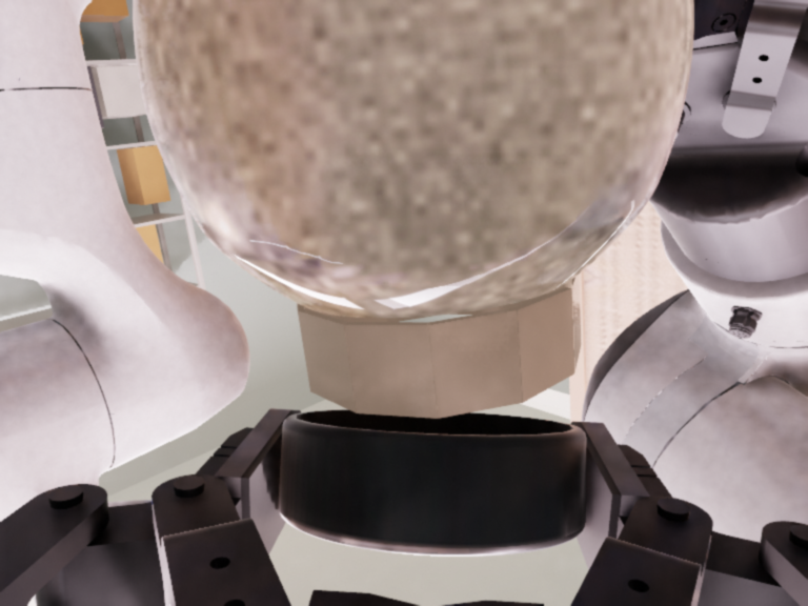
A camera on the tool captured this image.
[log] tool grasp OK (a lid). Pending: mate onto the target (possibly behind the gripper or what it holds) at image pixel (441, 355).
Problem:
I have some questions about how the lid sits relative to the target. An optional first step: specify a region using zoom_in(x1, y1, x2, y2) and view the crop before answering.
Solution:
zoom_in(100, 106, 600, 606)
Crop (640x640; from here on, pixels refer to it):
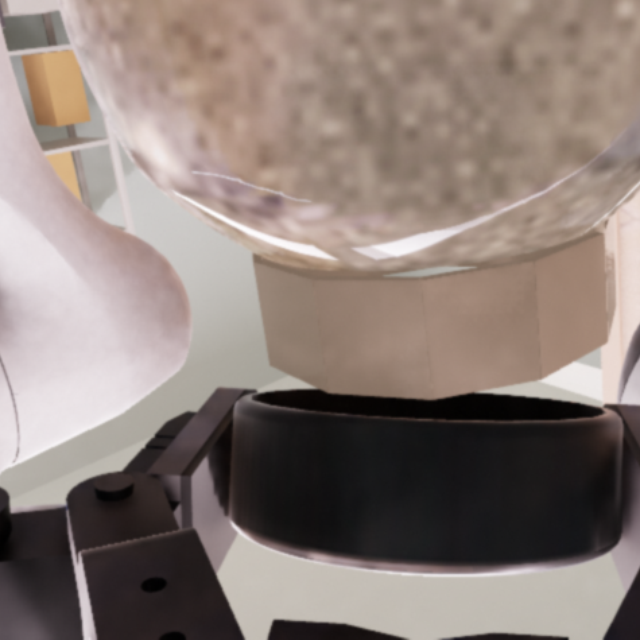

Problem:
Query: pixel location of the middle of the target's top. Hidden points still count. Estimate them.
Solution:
(437, 318)

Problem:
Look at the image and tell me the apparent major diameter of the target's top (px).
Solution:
352

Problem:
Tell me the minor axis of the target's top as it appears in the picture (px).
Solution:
131

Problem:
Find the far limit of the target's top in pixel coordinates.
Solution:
(430, 266)

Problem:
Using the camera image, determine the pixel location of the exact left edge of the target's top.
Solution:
(264, 335)

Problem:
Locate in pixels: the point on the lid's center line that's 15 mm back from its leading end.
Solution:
(423, 490)

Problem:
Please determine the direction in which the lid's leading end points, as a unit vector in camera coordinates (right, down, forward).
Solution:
[0.04, -0.99, 0.10]

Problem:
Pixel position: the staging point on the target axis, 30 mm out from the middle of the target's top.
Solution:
(452, 475)

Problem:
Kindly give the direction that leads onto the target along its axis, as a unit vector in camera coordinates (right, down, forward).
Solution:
[-0.10, -0.95, -0.28]

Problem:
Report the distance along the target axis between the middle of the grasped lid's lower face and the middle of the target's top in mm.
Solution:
15.0 mm

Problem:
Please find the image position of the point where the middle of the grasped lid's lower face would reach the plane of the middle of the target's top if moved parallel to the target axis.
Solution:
(418, 321)

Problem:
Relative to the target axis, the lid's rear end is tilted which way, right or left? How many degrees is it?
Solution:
7° left

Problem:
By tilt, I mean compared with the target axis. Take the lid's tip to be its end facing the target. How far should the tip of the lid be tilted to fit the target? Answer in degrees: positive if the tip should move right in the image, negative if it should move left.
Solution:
-7°

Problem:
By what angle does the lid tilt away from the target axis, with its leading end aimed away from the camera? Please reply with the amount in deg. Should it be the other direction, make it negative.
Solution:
22

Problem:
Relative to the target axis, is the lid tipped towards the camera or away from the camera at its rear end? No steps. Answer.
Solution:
towards

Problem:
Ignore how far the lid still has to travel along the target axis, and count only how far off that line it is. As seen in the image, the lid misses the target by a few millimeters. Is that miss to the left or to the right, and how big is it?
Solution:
To the left, 3.2 mm

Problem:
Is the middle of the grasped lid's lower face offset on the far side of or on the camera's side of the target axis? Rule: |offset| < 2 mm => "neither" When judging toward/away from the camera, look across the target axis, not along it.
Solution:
neither
